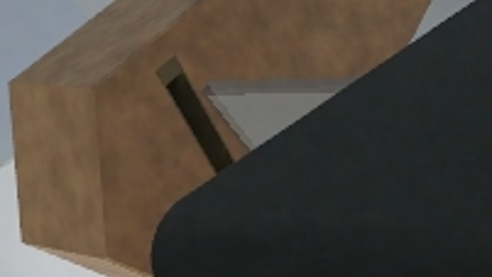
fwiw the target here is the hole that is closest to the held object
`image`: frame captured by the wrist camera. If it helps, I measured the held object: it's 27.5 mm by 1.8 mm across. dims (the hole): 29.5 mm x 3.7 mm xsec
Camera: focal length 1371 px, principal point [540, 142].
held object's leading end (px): [254, 153]
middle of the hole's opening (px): [217, 154]
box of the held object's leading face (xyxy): [198, 81, 306, 220]
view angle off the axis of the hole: 39°
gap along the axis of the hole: 0.0164 m
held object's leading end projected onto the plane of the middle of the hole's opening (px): [185, 146]
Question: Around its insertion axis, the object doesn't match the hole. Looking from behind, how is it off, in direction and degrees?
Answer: Counter-clockwise by 8°
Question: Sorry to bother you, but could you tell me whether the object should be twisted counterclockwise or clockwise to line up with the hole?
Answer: Clockwise
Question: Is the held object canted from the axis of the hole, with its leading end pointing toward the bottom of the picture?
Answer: yes
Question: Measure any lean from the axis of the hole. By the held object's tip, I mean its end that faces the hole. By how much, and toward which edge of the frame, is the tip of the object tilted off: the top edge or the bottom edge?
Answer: 4° toward the bottom edge
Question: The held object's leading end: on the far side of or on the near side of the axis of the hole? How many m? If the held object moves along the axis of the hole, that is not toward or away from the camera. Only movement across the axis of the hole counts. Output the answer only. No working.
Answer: near side, 0.0064 m
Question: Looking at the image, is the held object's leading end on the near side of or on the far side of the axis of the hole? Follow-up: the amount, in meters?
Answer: near side, 0.0064 m
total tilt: 4°
